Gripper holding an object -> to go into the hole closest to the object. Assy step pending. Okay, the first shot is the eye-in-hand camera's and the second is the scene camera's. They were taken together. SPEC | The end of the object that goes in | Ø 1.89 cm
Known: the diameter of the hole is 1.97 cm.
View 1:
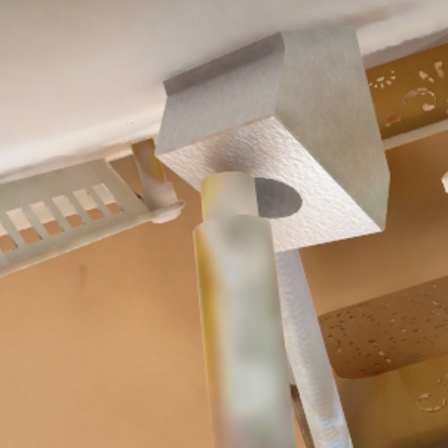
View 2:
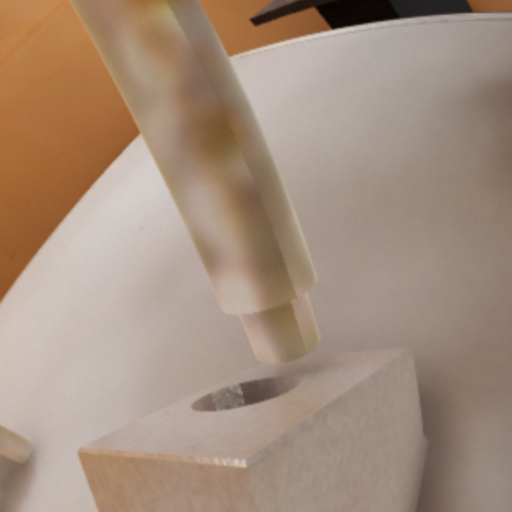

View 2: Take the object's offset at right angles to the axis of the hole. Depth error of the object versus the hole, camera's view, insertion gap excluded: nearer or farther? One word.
farther

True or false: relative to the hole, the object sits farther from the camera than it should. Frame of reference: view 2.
True

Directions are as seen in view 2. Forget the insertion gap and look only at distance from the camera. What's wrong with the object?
Too far from the camera.

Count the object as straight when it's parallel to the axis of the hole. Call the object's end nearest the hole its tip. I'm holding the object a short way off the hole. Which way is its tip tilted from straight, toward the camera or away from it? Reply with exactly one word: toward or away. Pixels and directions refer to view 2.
away

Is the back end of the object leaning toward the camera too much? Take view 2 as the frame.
Yes

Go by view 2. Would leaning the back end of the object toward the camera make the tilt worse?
Yes

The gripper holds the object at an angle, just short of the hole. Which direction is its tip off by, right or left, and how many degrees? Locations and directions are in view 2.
Right, 5.7 degrees

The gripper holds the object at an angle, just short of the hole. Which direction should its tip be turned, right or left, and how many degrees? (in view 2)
Left, 5.7 degrees

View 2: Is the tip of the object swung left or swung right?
It's swung right.

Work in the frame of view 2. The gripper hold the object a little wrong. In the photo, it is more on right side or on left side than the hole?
Right side

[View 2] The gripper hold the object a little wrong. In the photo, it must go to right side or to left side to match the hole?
Left side

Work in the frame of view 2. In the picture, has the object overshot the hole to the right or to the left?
It has overshot to the right.
